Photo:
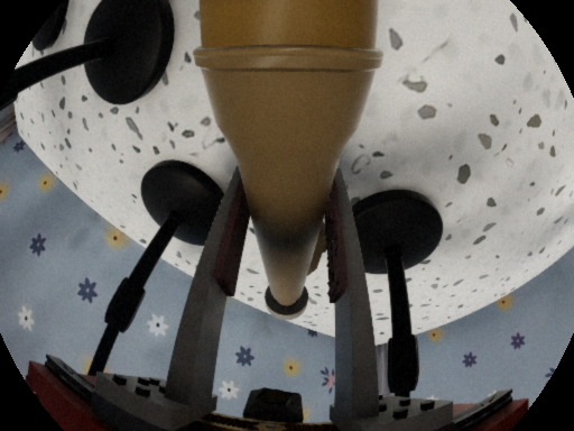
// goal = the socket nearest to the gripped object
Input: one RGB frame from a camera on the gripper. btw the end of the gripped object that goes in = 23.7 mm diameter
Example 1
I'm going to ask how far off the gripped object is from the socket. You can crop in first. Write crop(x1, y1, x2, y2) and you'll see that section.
crop(230, 210, 350, 330)
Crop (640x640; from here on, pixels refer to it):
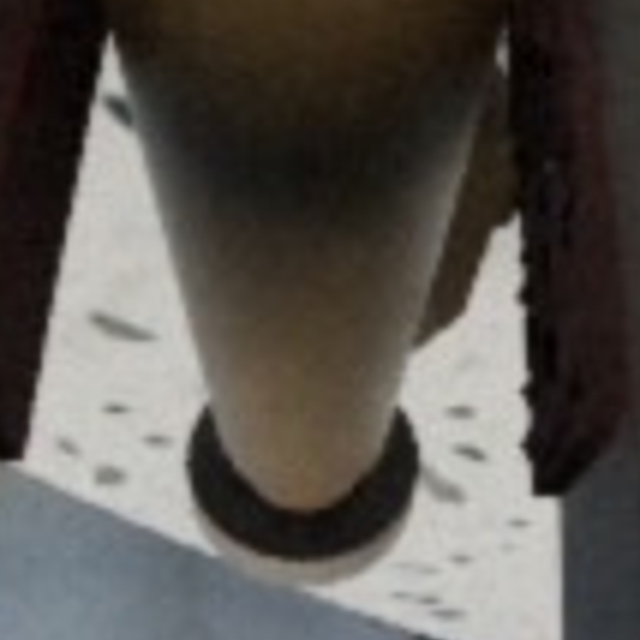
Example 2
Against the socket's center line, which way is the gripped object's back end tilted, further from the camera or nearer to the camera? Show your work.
Leading end at (302, 455)
50 mm back along its center line: (304, 356)
If it were straight, that would be at (306, 312)
The difference has a component of 41.2 px nearer to the camera
At about 5.61 px/mm, that's 41.2 / 5.61 = 7.3 mm
Its back end leans asin(7.3 / 50) = 8° that way, so its leading end points further from the camera
So: nearer
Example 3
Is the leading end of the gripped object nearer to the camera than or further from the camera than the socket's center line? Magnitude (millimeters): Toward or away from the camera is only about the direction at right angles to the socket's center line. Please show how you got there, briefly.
Leading end at (302, 455), socket at (303, 456)
Gap along the axis ≈ 1.7 mm
Pushed straight in, it lands at (302, 459)
Its miss has a component of 3.4 px nearer to the camera
Scale that way ≈ 4.68 px/mm
Offset = 3.4 / 4.68 = 0.7 mm
So: nearer, 0.7 mm
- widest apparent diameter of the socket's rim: 131 px
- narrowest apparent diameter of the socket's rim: 115 px
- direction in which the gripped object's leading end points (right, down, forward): [-0.01, 0.63, 0.78]
